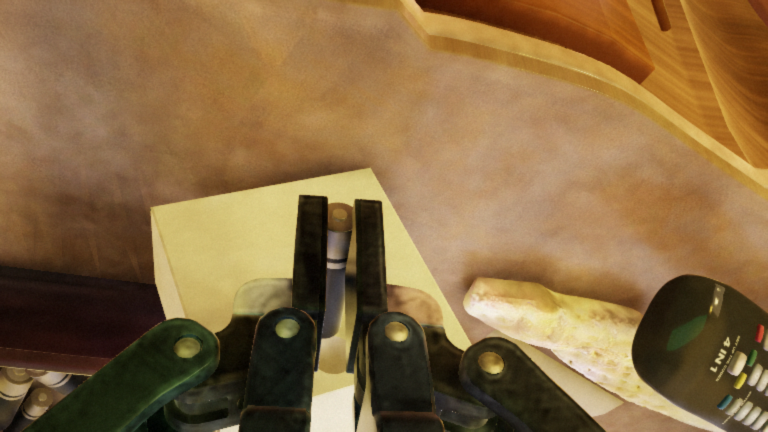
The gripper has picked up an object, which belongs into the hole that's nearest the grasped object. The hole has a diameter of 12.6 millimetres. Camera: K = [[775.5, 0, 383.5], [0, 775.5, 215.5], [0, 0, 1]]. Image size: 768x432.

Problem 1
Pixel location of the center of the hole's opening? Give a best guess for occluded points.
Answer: [332, 354]
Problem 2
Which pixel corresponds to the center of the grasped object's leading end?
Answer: [322, 325]
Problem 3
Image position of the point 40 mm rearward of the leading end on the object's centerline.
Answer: [337, 226]
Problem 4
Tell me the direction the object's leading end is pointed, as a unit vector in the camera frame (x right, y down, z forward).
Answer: [-0.15, 0.70, 0.70]
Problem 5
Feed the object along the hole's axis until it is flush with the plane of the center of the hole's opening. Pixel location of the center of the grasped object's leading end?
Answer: [319, 340]
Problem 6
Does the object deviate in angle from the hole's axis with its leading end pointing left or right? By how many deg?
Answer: Right, 2 deg
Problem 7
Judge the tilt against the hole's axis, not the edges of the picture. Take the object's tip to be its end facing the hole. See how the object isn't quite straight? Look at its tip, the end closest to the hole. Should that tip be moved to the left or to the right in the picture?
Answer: Left
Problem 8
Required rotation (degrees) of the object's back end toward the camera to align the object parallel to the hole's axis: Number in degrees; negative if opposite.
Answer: 2
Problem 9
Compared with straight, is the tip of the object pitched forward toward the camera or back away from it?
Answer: The tip is pitched forward toward the camera.
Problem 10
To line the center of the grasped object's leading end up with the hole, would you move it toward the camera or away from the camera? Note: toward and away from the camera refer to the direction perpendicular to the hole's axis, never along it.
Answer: Toward
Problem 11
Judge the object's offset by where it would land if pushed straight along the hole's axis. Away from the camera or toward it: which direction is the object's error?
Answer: Away from the camera.
